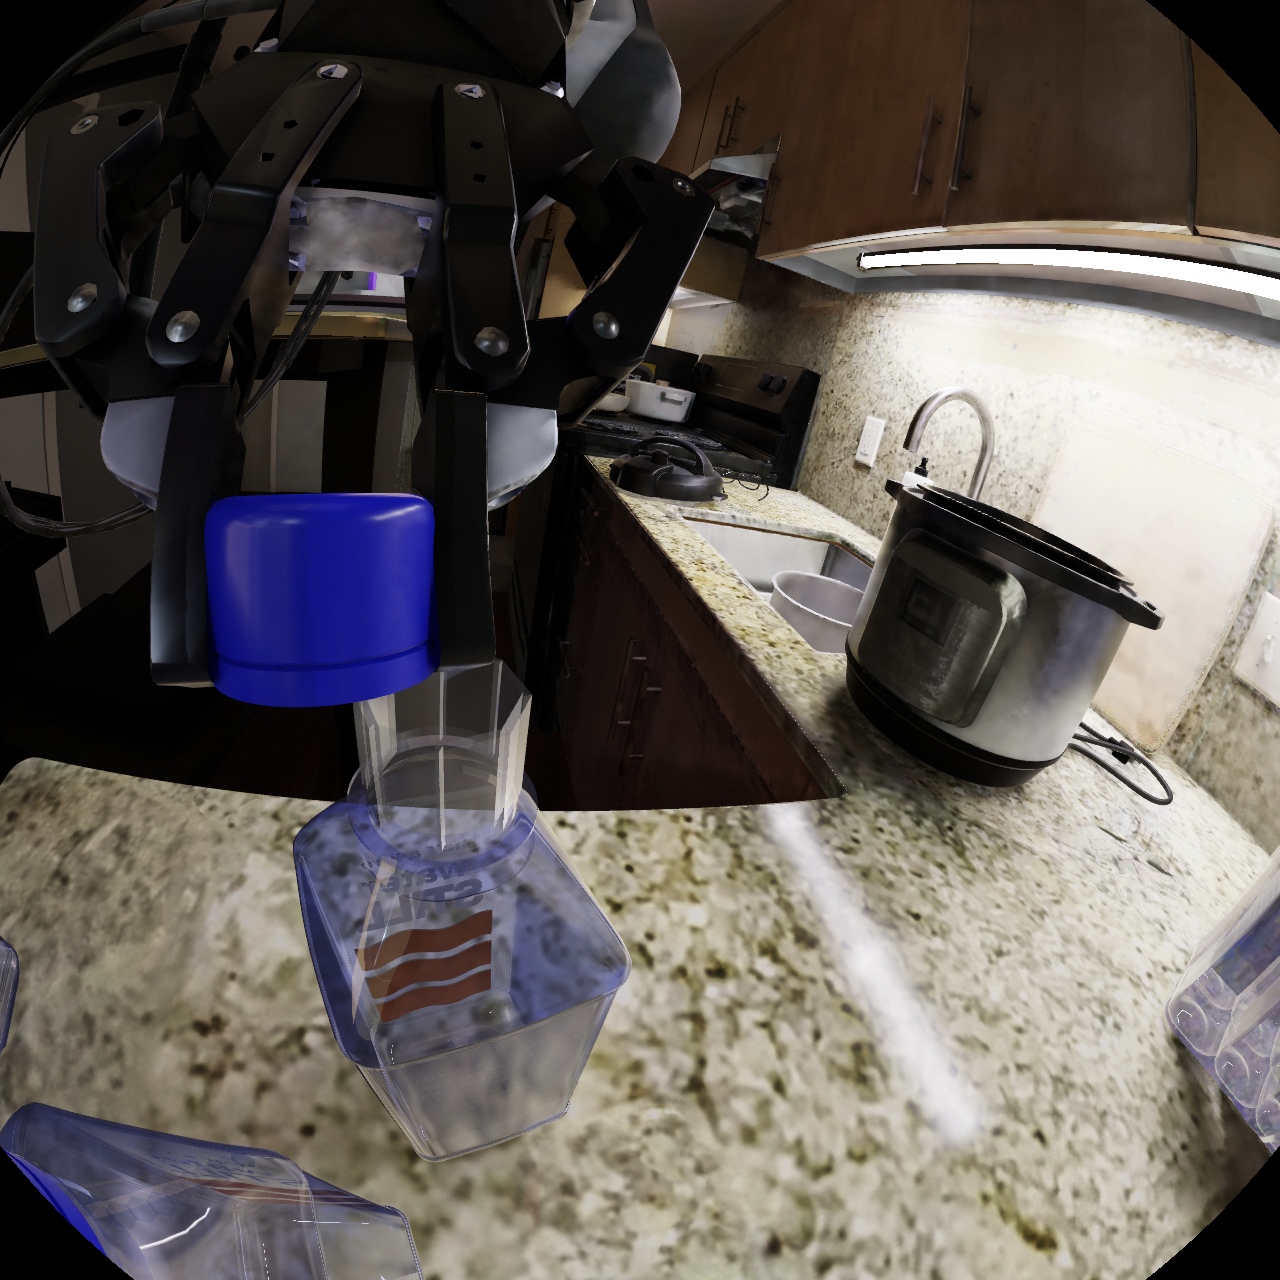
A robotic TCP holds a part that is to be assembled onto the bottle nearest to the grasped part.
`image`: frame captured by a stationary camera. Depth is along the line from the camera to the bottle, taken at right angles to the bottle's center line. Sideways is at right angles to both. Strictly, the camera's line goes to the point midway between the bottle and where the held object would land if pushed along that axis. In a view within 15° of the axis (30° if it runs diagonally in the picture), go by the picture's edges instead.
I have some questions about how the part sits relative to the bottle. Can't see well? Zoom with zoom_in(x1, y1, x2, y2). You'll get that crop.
zoom_in(10, 300, 650, 940)
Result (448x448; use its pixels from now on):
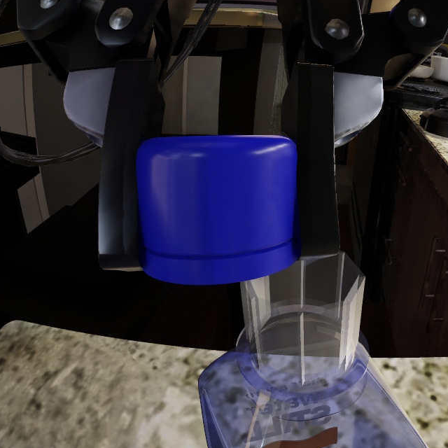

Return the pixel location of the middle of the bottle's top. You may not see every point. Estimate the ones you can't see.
(302, 273)

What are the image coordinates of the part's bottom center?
(220, 255)

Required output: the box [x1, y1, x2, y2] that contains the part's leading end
[141, 235, 298, 284]

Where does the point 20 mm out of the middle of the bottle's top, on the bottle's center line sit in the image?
(306, 181)

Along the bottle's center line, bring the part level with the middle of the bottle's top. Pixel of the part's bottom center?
(222, 275)

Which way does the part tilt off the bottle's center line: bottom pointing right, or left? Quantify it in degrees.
right, 1°

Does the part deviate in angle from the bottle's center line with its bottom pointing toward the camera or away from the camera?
toward

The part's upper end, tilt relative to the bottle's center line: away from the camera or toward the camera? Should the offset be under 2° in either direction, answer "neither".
away

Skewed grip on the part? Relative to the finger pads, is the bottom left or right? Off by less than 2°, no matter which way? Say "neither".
neither
